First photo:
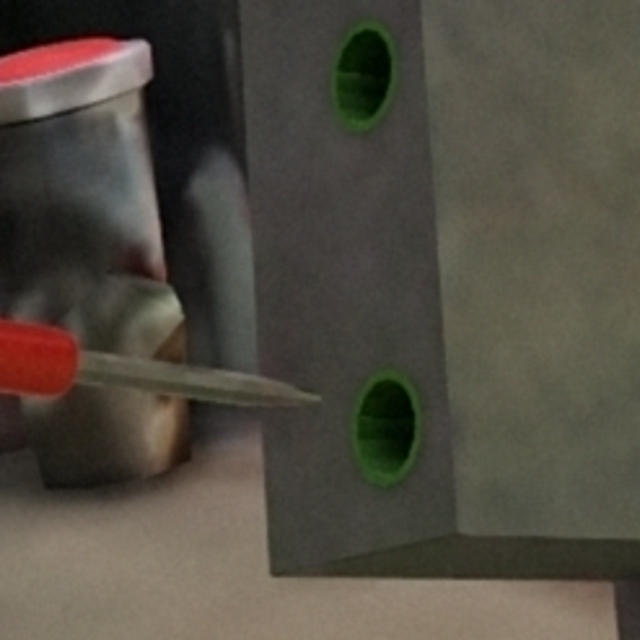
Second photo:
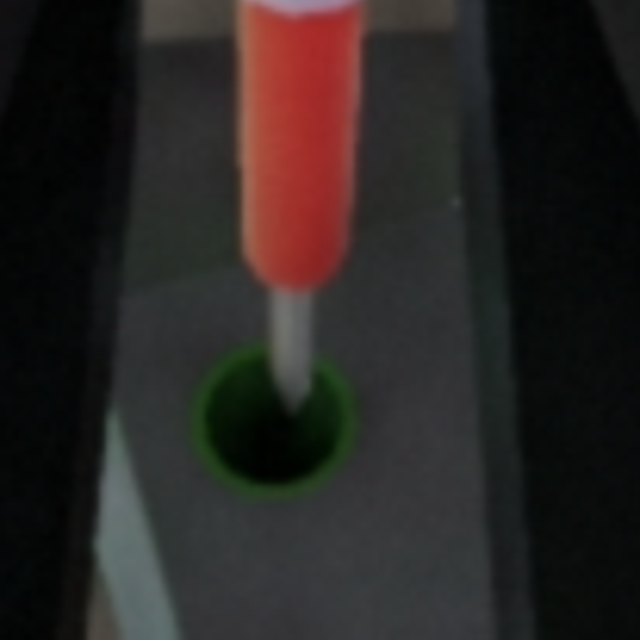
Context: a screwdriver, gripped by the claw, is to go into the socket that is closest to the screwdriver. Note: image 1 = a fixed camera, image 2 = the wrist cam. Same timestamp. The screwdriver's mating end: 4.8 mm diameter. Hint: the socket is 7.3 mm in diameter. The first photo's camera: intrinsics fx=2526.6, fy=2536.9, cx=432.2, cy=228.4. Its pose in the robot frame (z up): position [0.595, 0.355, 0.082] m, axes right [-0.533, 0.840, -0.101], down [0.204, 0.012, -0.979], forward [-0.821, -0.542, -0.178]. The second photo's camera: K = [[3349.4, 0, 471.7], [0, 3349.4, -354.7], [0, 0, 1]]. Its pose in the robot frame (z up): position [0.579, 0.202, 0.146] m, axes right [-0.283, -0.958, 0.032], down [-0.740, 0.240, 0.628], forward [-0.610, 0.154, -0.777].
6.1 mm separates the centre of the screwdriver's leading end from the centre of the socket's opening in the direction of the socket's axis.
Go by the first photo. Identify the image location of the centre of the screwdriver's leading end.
x=316, y=399
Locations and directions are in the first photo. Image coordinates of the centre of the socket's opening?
x=385, y=427
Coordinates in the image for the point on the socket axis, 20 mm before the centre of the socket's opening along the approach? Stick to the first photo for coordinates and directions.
x=158, y=414
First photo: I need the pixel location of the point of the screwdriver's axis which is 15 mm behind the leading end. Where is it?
x=146, y=376
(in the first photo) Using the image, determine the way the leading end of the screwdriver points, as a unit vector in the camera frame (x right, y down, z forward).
[0.77, 0.15, 0.62]
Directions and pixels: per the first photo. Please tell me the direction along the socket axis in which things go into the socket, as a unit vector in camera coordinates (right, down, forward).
[0.79, 0.09, 0.61]
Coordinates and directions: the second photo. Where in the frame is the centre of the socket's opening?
x=274, y=419
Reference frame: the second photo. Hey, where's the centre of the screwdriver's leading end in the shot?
x=291, y=405
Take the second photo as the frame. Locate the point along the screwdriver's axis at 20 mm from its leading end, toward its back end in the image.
x=295, y=261
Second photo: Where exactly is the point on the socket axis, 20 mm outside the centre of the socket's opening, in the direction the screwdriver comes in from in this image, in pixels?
x=284, y=259
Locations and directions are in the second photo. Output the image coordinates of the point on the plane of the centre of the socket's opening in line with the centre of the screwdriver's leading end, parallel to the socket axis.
x=288, y=450
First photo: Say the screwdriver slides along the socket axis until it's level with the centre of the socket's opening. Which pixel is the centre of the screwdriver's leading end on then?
x=382, y=403
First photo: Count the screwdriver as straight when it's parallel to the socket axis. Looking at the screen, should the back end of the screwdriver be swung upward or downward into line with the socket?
downward
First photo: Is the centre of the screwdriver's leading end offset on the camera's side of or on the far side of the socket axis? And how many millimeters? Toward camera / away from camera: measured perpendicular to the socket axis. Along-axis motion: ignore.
0.6 mm to the far side
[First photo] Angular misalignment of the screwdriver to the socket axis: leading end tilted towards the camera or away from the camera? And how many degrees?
1.4 degrees away
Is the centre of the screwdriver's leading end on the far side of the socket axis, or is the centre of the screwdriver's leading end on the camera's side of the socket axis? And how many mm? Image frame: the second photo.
1.6 mm to the camera's side
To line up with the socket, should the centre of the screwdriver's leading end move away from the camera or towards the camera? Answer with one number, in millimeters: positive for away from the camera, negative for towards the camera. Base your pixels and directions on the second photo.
1.6
